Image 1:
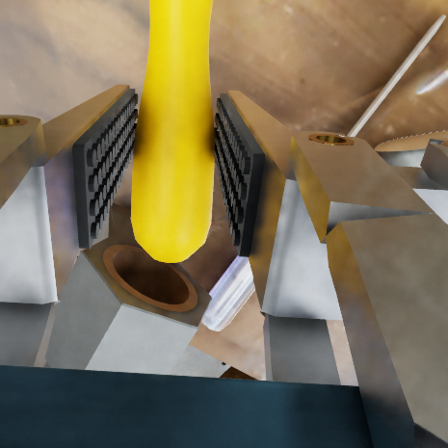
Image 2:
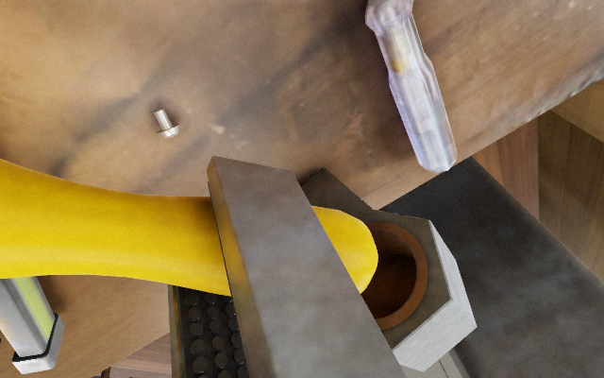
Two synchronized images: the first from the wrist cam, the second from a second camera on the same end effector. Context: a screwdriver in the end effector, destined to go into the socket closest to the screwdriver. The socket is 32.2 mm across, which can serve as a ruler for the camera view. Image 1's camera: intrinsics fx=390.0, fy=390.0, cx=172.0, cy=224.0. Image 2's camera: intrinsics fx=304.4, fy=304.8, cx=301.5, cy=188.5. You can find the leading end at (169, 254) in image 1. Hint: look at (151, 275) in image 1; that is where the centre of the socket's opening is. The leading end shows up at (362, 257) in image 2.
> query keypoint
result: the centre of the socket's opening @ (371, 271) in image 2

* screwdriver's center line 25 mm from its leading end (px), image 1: (171, 188)
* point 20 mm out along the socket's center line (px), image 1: (177, 231)
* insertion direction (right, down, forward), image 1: [-0.47, 0.83, 0.30]
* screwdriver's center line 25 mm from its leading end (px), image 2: (300, 252)
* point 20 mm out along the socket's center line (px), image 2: (345, 251)
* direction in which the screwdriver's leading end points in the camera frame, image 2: [0.85, 0.18, 0.50]
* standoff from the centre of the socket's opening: 10.6 mm
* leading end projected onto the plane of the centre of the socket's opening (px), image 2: (375, 267)
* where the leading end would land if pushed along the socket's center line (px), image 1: (156, 277)

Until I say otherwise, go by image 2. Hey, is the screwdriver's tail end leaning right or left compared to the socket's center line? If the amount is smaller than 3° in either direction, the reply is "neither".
left

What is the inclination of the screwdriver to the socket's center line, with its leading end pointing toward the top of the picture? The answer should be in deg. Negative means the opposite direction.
9

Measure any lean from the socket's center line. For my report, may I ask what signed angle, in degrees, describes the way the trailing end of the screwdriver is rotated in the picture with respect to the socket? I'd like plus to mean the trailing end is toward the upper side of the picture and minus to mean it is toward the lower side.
-9°

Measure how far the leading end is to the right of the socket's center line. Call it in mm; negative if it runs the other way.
1.7

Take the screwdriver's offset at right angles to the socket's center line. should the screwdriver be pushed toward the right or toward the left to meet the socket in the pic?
toward the left

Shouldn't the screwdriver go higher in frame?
No

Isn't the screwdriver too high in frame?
Yes

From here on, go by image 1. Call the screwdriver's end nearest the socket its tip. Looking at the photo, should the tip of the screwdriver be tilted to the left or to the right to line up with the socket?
To the left.

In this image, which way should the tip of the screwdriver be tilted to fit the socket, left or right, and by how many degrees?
Left, 26 degrees

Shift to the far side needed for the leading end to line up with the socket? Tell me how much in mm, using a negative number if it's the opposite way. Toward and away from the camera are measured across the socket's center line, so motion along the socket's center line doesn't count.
-0.8
